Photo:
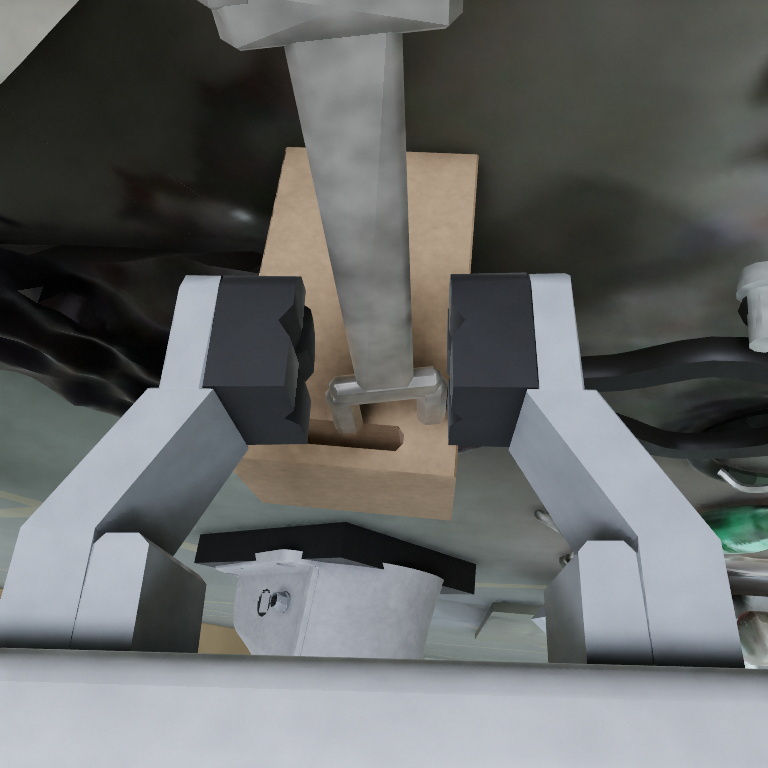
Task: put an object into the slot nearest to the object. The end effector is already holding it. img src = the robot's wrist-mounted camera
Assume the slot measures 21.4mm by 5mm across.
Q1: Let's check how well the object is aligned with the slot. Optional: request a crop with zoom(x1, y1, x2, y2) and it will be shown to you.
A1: zoom(250, 190, 660, 600)
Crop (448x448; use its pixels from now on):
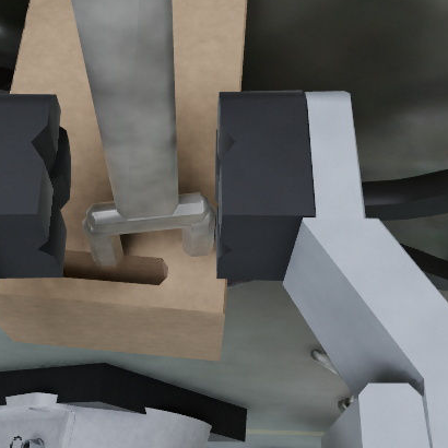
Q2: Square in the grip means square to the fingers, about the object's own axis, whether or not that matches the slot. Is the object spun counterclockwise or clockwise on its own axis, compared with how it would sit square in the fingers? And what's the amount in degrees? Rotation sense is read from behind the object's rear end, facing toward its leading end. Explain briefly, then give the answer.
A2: Across its leading end, its midline runs from (94, 259) to (212, 247)
Square in the fingers, that would run from (94, 253) to (213, 253)
So it's rolled about 7° counterclockwise
Answer: 7° counterclockwise
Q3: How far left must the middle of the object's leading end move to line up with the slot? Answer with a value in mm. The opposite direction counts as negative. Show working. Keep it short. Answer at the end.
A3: Leading end at (153, 253), slot at (106, 267)
Gap along the axis ≈ 3.0 mm
Pushed straight in, it lands at (154, 259)
Its miss has a component of 48.6 px right
Scale that way ≈ 5.83 px/mm
Offset = 48.6 / 5.83 = 8.3 mm
Answer: 8.3
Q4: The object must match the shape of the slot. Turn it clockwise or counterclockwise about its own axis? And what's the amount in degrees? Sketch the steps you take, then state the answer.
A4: Across its leading end, its midline runs from (94, 259) to (212, 247)
Matched to the slot, that would run from (94, 248) to (212, 258)
So it's rolled about 11° counterclockwise
Answer: 11° clockwise
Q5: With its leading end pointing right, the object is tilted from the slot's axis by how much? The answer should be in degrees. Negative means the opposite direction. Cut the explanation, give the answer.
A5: -1
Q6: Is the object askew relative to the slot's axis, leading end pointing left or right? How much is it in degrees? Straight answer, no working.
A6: 1° left
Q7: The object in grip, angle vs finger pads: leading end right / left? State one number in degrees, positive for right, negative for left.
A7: 0
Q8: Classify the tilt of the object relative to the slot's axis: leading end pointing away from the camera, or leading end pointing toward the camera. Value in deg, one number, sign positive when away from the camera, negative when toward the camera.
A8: 0
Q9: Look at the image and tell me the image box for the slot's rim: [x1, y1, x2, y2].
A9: [42, 248, 169, 286]
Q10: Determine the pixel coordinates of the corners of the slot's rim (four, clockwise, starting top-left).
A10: (47, 248), (169, 258), (166, 286), (42, 275)
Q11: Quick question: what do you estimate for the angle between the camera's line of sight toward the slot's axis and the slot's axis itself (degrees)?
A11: 21
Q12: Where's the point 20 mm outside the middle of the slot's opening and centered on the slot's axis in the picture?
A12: (90, 221)
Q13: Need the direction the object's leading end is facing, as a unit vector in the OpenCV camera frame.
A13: [0.05, 0.41, 0.91]
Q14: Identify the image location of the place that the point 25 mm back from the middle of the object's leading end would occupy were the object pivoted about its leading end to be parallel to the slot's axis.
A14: (143, 189)
